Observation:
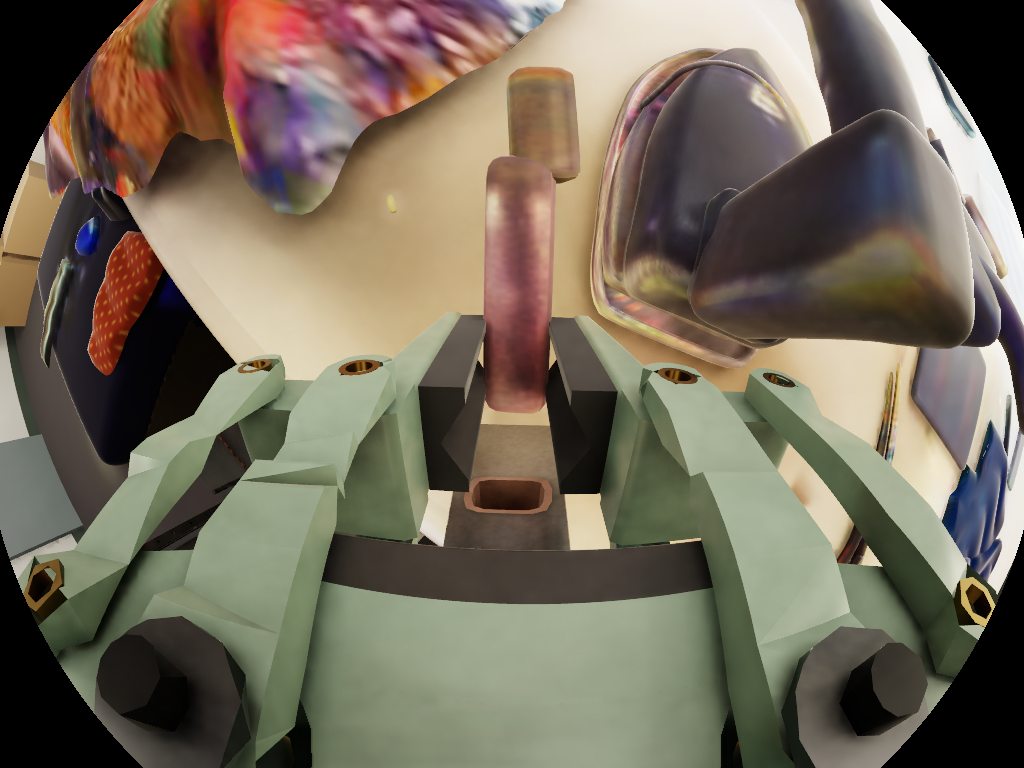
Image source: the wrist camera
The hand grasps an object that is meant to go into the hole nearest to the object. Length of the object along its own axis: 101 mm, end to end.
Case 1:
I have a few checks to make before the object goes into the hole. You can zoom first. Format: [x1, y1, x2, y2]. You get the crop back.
[330, 60, 830, 560]
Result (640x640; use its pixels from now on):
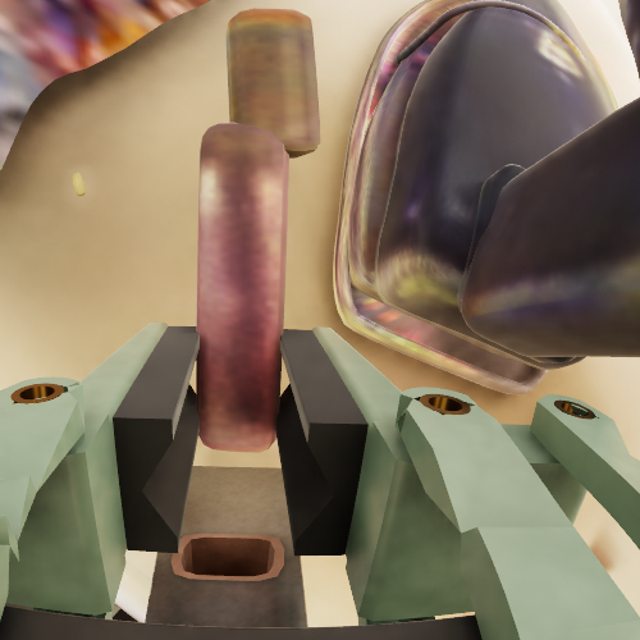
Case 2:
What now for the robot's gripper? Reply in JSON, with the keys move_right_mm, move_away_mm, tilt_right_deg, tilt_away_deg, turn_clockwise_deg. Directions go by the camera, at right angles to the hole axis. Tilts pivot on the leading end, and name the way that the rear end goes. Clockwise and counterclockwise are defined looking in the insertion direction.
{"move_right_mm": -1.8, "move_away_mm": -15.7, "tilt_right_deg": 0, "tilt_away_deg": -14, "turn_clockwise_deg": 0}
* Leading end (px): [239, 449]
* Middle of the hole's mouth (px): [228, 556]
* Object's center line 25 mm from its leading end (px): [241, 341]
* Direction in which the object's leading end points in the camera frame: [-0.01, 0.95, 0.32]
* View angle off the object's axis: 67.0 degrees
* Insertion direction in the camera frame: [-0.02, 0.84, 0.54]
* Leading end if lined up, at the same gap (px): [229, 495]
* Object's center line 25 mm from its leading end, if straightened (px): [242, 350]
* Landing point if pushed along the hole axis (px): [237, 509]
